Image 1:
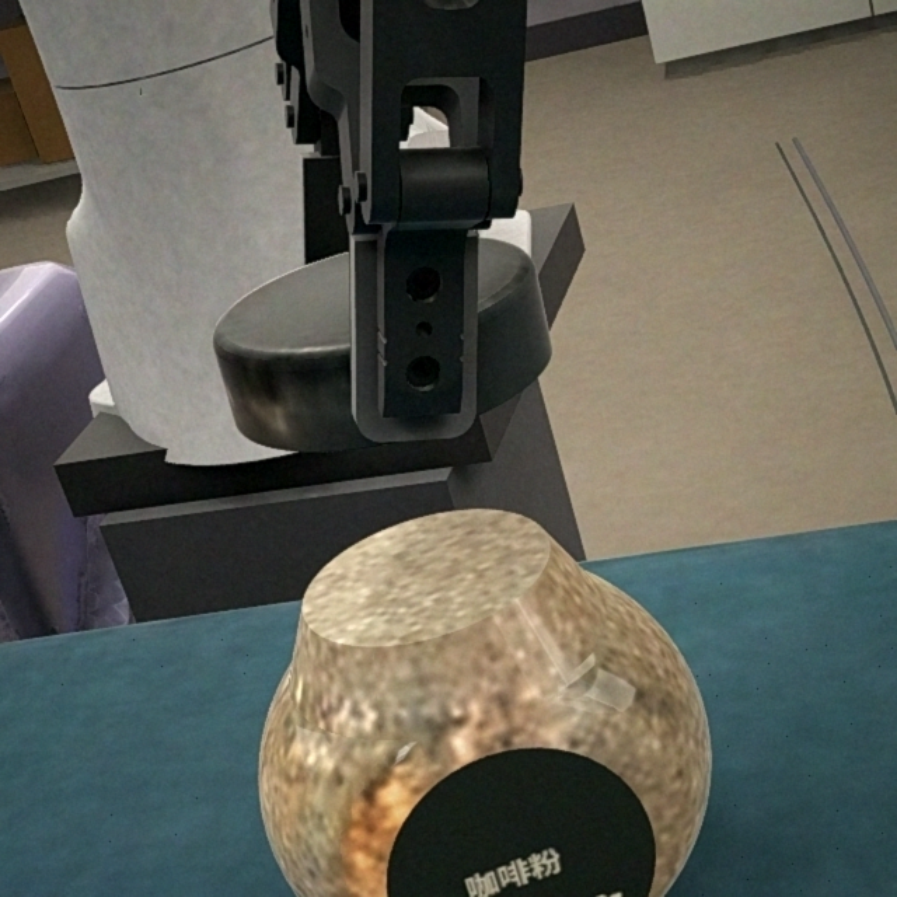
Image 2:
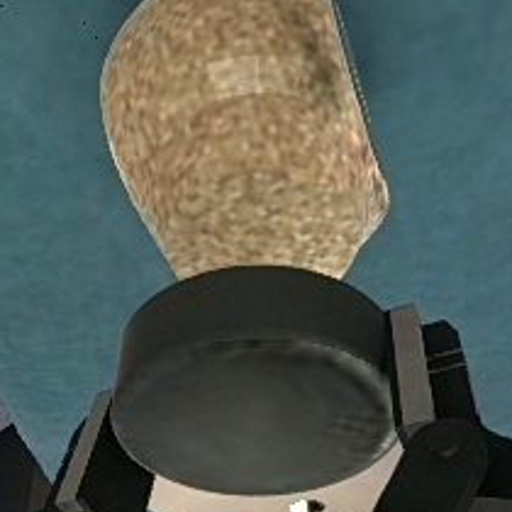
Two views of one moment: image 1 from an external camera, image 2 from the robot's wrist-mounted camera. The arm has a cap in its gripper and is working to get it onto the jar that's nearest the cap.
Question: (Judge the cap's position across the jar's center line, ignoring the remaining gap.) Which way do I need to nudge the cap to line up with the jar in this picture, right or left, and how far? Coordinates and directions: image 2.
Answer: Right, 2.9 mm
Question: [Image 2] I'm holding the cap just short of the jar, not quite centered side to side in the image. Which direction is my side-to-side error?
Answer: Leftward.
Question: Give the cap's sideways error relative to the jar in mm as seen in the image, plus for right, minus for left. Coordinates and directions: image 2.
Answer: -2.9 mm
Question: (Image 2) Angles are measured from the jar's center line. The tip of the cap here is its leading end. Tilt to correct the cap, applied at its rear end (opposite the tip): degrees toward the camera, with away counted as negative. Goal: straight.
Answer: -2°
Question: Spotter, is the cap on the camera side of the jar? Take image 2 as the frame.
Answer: Yes
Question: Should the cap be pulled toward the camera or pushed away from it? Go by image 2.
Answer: pushed
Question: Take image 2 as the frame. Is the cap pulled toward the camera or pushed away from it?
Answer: pulled
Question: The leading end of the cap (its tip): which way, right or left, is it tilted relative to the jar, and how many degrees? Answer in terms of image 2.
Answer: Right, 2°
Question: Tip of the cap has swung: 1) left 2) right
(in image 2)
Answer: 2
